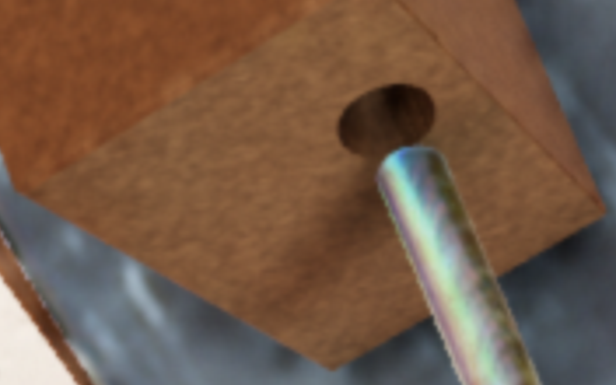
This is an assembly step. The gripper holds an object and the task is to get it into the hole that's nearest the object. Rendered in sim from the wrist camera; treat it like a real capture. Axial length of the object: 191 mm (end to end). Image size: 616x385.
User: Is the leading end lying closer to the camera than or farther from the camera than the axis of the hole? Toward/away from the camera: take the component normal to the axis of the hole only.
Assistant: farther
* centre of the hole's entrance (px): (387, 121)
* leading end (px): (409, 166)
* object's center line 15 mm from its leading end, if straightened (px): (454, 274)
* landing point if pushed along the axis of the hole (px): (403, 152)
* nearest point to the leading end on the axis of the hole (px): (393, 135)
